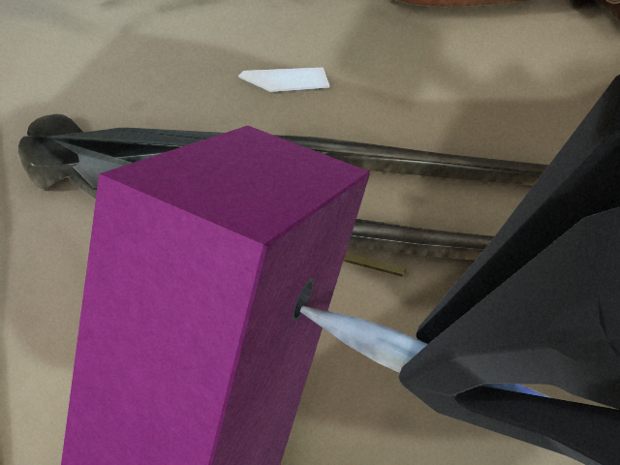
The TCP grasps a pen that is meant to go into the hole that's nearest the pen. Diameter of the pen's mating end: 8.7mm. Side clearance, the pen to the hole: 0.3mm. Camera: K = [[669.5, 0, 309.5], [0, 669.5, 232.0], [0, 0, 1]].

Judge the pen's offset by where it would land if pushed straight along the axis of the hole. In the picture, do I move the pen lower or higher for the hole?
Move it higher in the picture.

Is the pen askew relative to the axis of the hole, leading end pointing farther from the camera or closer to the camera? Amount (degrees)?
5° closer

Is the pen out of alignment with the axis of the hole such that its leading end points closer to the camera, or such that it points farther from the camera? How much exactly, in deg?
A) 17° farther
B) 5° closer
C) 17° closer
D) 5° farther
B

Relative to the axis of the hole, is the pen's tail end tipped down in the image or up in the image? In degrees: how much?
1° up

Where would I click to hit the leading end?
x=301, y=308

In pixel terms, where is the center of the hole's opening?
x=303, y=300

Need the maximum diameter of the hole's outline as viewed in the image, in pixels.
39

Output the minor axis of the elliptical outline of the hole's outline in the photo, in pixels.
9

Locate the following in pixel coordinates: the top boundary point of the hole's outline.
x=311, y=282

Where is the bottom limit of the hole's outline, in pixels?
x=295, y=318

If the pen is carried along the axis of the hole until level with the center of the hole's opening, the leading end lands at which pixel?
x=299, y=308
